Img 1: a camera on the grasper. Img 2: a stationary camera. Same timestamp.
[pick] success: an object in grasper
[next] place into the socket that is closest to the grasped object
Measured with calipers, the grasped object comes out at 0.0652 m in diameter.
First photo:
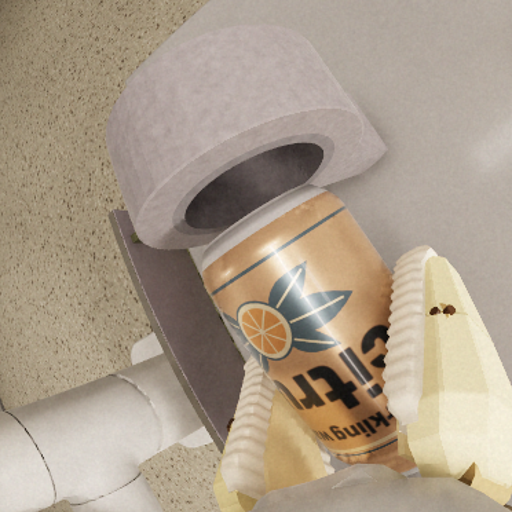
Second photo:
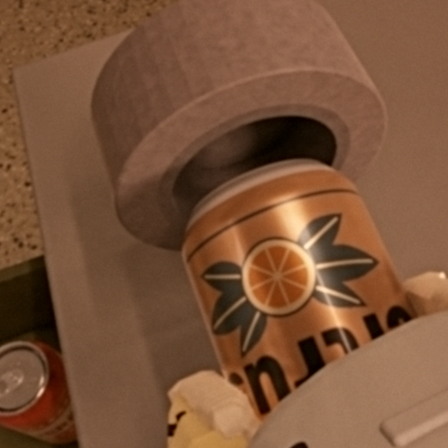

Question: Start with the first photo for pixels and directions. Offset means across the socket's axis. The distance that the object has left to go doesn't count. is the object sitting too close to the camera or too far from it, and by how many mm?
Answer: too close to the camera, 4.5 mm
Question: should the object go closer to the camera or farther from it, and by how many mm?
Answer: farther from the camera, 4.5 mm
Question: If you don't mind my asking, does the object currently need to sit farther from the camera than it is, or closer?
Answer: farther
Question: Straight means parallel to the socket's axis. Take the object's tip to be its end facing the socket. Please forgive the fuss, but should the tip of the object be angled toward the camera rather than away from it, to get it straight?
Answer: No
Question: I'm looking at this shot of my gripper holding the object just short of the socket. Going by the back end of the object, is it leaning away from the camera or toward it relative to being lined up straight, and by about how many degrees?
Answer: Away from the camera, 9.1°
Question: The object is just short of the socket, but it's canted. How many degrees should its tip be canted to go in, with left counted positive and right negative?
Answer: -5.0°
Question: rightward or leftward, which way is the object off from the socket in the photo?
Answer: leftward
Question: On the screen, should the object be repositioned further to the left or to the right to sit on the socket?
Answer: It should be repositioned further to the right.
